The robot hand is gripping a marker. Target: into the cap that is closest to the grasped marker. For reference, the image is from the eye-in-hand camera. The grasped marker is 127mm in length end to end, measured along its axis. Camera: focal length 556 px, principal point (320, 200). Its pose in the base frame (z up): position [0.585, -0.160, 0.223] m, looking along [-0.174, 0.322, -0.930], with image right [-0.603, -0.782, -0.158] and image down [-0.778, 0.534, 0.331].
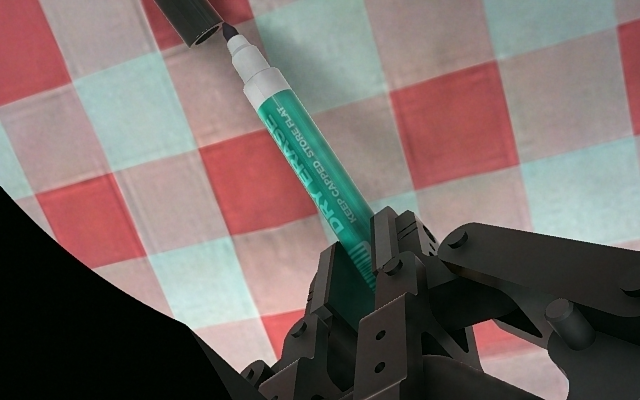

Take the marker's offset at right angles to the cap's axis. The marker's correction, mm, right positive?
-7.4 mm

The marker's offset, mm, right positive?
7.4 mm

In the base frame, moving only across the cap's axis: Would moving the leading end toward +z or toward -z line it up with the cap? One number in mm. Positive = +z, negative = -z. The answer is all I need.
-1.7

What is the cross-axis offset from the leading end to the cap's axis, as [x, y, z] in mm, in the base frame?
[0.0, 8.3, -1.7]

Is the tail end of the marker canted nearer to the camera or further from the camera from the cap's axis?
Nearer

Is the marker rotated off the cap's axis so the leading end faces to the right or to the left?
Right

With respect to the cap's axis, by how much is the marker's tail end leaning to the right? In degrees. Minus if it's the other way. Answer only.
-4

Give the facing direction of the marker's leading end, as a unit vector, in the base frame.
[0.93, 0.04, -0.36]

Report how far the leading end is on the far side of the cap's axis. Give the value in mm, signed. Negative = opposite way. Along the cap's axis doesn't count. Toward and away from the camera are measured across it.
-4.1

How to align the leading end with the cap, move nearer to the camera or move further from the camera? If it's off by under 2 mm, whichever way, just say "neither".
Further
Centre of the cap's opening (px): (207, 35)
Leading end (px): (223, 23)
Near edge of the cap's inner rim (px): (205, 33)
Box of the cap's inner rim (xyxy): [195, 26, 218, 44]
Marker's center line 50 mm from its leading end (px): (296, 134)
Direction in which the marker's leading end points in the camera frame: [-0.53, -0.83, 0.18]
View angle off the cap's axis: 80 degrees

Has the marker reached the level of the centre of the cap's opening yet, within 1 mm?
Yes
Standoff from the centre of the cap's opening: 0.9 mm
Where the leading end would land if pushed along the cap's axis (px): (222, 21)
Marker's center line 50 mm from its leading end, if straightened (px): (307, 133)
